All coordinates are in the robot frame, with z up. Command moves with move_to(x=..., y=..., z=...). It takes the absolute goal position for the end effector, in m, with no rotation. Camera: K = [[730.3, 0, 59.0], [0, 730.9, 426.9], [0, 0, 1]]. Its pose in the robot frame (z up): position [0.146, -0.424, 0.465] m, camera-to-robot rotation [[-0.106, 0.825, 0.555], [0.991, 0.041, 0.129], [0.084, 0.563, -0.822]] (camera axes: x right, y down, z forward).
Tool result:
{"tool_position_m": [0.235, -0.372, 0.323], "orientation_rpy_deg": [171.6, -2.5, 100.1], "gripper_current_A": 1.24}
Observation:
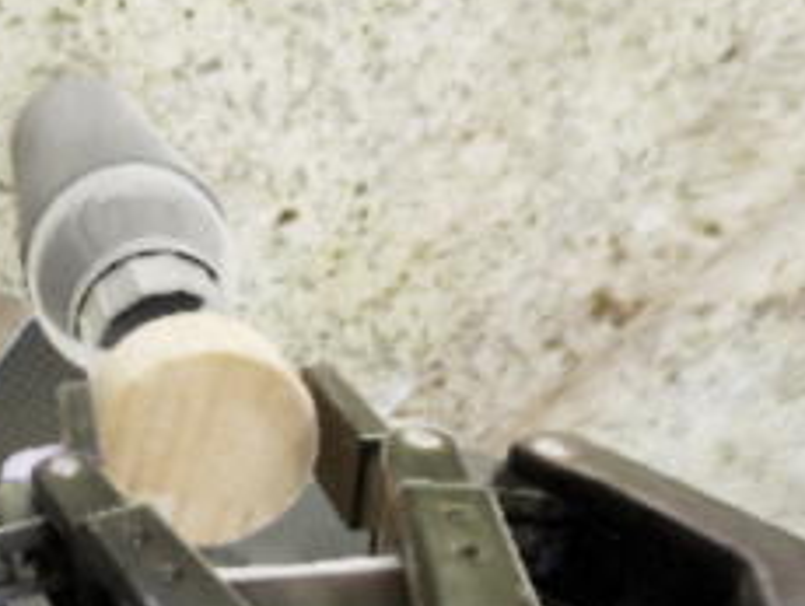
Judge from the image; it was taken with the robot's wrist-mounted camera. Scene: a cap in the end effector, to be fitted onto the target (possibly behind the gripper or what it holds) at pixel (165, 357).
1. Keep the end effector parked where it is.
move_to(x=0.235, y=-0.372, z=0.323)

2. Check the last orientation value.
[171.6, -2.5, 100.1]

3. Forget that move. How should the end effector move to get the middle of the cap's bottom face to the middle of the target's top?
move_to(x=0.234, y=-0.372, z=0.297)
